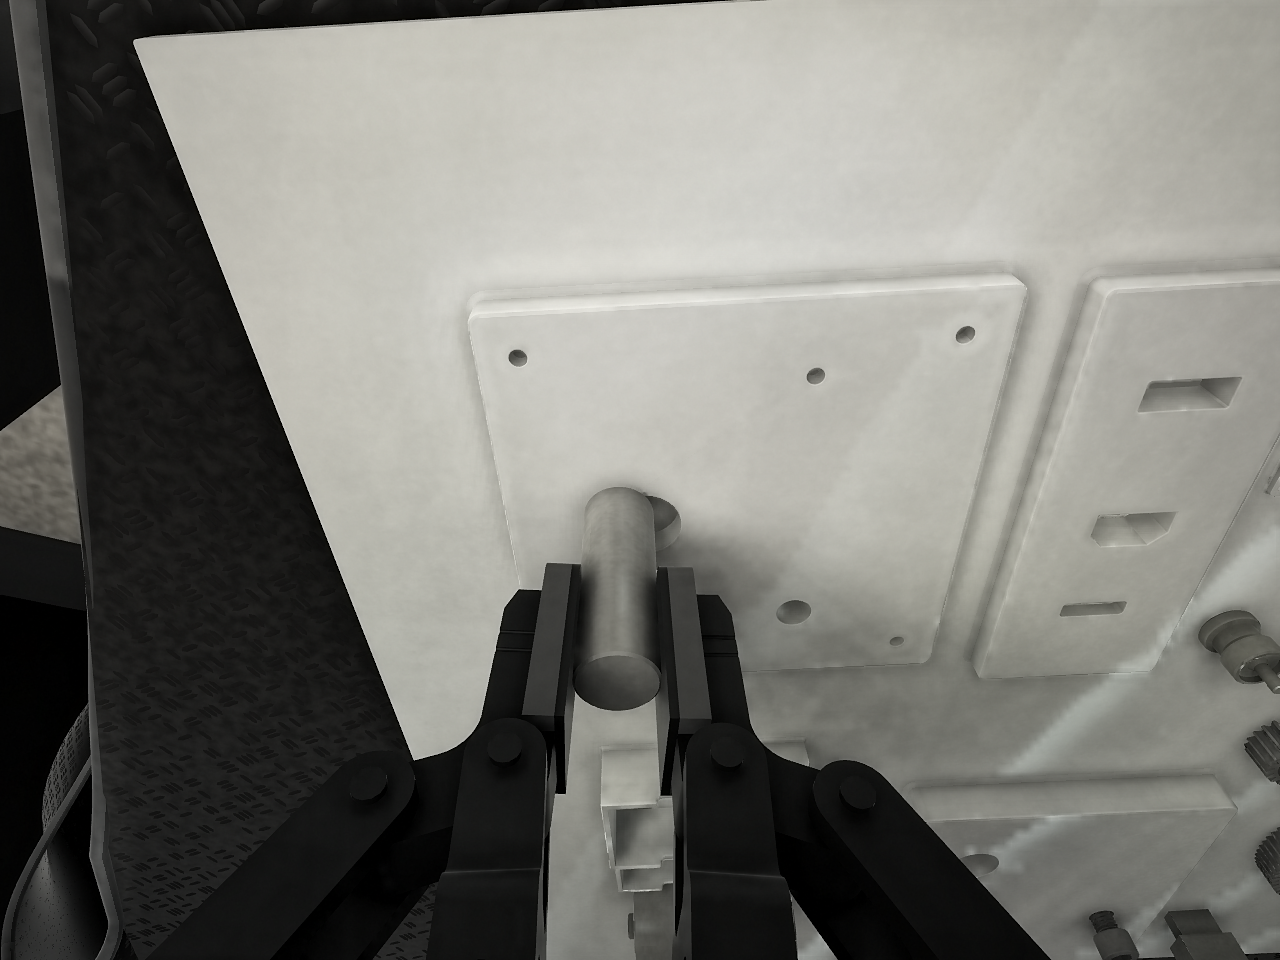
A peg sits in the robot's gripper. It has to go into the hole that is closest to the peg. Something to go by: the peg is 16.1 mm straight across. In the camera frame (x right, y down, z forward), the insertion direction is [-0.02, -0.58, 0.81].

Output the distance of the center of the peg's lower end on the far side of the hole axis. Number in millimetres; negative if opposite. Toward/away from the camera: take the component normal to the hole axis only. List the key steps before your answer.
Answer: Leading end at (619, 513), hole at (644, 525)
Gap along the axis ≈ 0.9 mm
Pushed straight in, it lands at (619, 511)
Its miss has a component of 14.5 px closer to the camera
Scale that way ≈ 3.31 px/mm
Offset = 14.5 / 3.31 = 4.4 mm
Answer: -4.4
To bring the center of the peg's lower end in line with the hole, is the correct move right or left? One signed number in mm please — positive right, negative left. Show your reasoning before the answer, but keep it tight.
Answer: Leading end at (619, 513), hole at (644, 525)
Gap along the axis ≈ 0.9 mm
Pushed straight in, it lands at (619, 511)
Its miss has a component of 25.6 px left
Scale that way ≈ 4.23 px/mm
Offset = 25.6 / 4.23 = 6.1 mm
Answer: +6.1
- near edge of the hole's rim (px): (644, 496)
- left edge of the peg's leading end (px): (584, 513)
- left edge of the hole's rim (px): (608, 525)
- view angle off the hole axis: 39 deg
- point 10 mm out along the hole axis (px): (645, 553)
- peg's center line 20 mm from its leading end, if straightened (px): (618, 572)
